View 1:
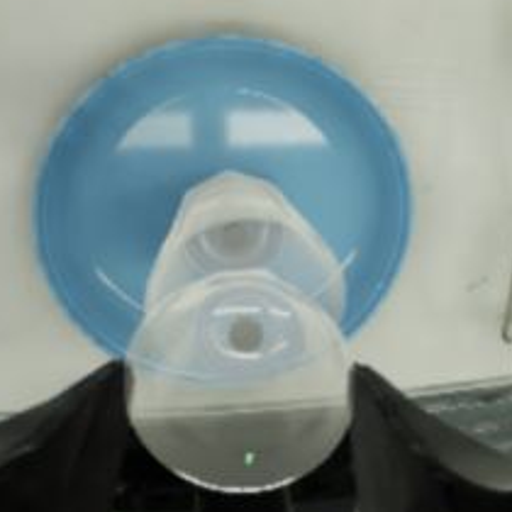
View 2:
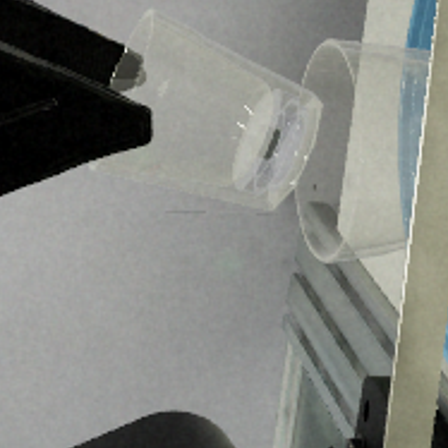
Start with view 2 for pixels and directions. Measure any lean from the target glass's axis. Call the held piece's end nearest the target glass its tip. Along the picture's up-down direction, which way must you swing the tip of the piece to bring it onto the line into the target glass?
Upward
